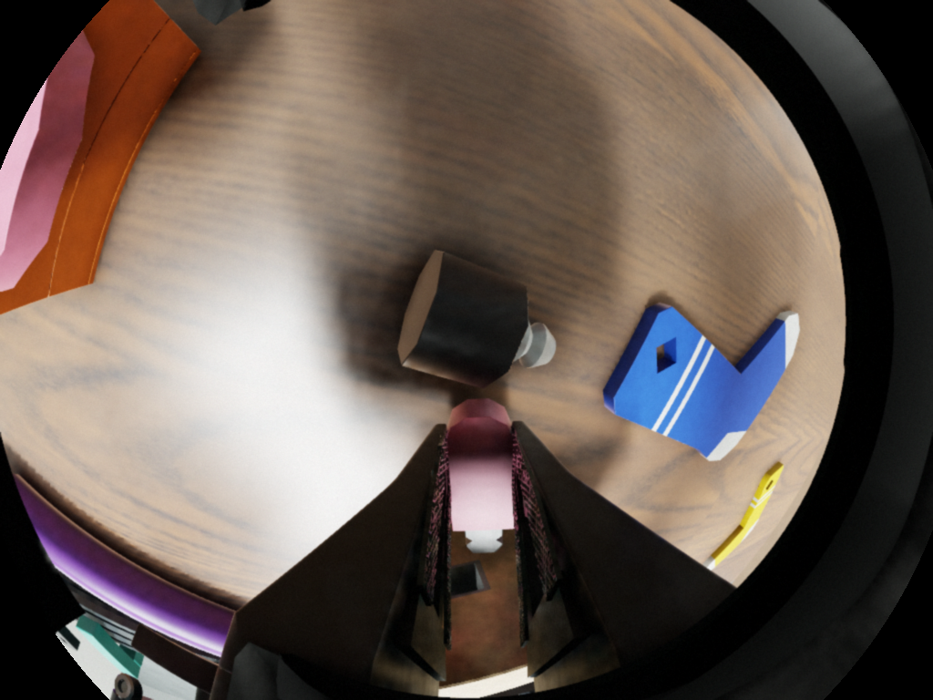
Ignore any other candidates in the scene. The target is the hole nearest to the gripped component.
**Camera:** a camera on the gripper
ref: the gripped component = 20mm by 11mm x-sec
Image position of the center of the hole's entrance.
(451, 582)
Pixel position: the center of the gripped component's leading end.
(484, 548)
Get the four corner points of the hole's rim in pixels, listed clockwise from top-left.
(420, 574), (475, 563), (484, 588), (425, 601)
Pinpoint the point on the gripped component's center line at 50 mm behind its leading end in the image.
(479, 435)
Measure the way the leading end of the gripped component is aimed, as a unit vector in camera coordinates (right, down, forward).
[0.06, 0.95, 0.30]
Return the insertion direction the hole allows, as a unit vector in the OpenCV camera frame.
[0.05, 0.94, 0.34]
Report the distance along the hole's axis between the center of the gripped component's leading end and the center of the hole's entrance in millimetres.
10.1 mm
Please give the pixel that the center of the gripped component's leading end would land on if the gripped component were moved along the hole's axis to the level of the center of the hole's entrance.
(485, 563)
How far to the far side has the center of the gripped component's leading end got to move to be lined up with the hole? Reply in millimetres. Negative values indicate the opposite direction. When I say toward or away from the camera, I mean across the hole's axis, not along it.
-7.5
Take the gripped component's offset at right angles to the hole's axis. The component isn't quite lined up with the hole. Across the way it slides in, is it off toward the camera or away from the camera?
away
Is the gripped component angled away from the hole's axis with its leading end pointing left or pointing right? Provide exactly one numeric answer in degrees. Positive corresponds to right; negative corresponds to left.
0
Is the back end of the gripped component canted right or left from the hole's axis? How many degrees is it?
0 degrees
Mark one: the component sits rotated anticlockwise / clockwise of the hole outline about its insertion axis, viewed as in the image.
clockwise
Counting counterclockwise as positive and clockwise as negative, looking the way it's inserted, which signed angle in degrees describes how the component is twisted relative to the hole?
-16°
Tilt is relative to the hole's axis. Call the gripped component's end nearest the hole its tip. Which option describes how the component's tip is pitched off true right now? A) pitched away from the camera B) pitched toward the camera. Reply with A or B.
B
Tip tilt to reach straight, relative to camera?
2° away from the camera.
